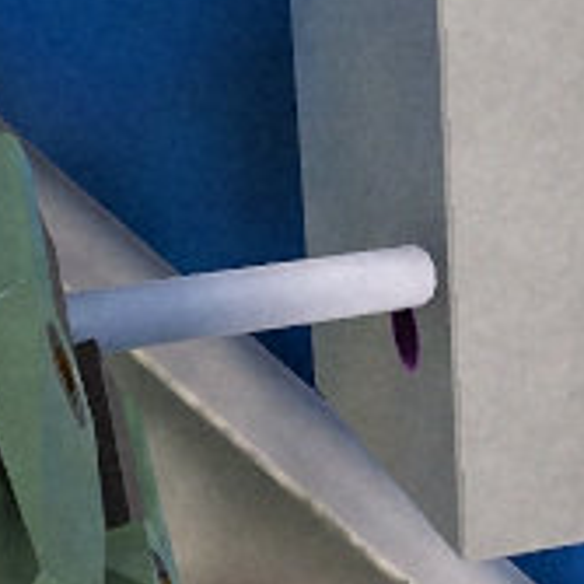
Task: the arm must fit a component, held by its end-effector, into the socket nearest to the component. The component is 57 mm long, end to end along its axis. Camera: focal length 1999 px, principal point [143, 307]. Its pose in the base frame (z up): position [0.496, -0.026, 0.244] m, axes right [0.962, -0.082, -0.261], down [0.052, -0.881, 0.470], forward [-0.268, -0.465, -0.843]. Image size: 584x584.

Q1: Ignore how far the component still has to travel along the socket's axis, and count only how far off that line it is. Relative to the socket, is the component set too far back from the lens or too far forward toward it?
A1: Too far forward toward the lens, 13 mm.
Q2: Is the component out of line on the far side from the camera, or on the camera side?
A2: On the camera side, 13 mm.
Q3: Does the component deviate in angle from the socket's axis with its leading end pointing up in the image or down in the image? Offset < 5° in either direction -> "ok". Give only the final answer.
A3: ok
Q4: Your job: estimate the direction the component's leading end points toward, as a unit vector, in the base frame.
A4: [0.79, -0.14, -0.60]
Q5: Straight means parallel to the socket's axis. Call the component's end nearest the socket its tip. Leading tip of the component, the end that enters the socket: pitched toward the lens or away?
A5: Away
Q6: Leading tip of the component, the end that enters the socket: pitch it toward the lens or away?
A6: Toward the lens
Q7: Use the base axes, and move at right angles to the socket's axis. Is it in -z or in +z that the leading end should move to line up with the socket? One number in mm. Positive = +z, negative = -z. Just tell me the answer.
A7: -8
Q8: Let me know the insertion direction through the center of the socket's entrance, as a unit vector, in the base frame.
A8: [0.89, -0.03, -0.46]
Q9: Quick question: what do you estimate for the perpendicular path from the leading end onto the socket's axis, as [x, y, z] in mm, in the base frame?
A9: [-4.3, -10.9, -7.6]
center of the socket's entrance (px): [404, 330]
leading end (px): [424, 274]
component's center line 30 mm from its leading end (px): [140, 310]
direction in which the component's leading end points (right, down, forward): [0.92, -0.12, 0.36]
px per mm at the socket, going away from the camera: 2.8
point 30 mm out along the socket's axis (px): [123, 375]
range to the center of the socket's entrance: 21.0 cm
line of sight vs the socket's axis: 73.2°
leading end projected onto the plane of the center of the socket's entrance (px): [434, 273]
